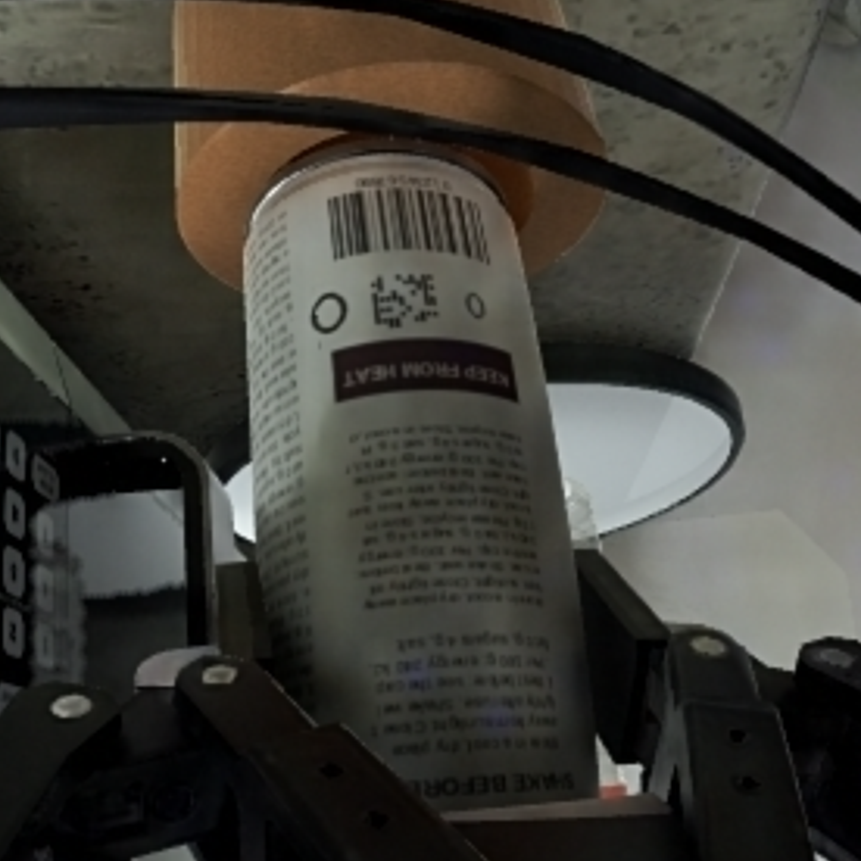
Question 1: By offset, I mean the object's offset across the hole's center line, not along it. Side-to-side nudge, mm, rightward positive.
4.3 mm
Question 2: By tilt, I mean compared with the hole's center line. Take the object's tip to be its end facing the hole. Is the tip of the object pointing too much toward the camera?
No
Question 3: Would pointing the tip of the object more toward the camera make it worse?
No
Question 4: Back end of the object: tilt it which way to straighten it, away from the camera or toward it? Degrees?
Away from the camera, 4°
